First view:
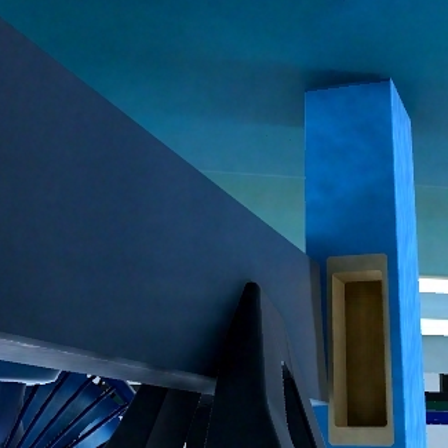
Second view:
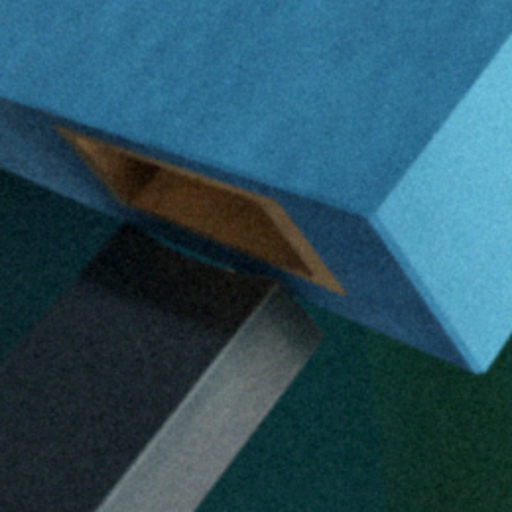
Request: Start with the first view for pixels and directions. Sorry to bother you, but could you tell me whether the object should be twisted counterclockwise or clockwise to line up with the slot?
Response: Clockwise
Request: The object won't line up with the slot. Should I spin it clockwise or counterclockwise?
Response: Spin it 4° clockwise.
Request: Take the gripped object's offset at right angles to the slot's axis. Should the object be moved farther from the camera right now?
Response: No
